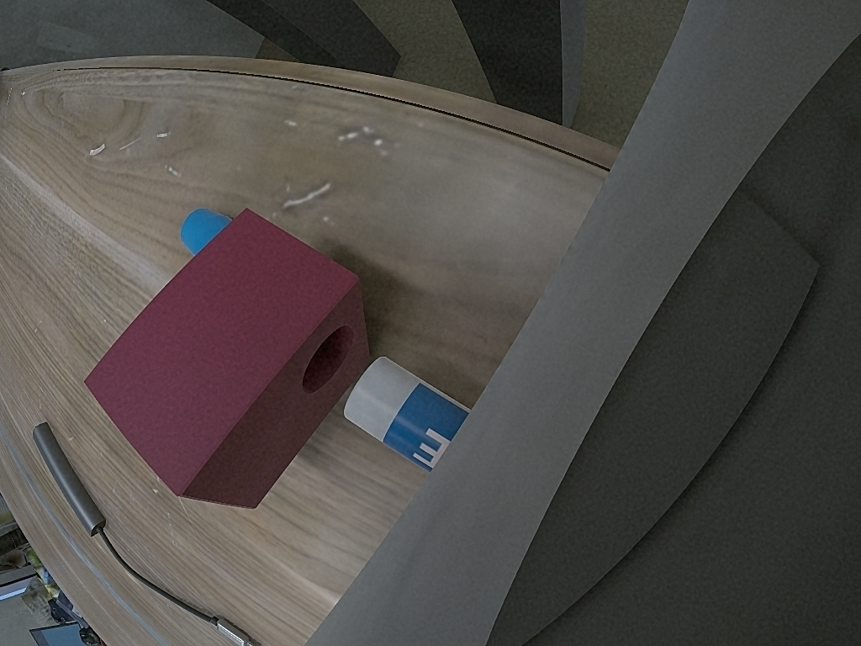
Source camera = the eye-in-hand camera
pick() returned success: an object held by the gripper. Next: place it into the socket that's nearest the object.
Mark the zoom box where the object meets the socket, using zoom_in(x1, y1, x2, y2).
zoom_in(270, 270, 490, 490)
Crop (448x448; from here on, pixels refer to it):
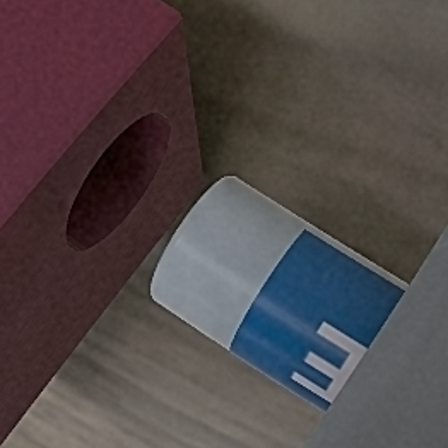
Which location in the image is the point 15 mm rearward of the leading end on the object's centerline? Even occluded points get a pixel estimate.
(292, 301)
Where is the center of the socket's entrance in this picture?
(119, 182)
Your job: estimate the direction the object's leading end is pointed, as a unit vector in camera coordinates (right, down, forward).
[-0.85, -0.51, 0.17]
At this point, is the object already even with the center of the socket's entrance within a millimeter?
no
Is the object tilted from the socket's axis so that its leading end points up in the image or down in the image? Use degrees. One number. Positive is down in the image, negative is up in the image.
1
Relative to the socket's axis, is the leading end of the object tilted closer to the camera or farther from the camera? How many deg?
2 deg closer
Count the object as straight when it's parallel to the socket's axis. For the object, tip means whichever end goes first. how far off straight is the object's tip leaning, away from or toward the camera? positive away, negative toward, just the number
-2°
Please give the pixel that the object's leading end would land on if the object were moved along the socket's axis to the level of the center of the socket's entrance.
(121, 187)
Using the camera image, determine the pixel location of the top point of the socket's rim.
(166, 115)
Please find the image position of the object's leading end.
(191, 236)
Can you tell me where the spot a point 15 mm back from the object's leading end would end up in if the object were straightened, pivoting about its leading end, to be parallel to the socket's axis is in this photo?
(291, 303)
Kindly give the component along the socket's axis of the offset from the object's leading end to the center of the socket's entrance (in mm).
11.4
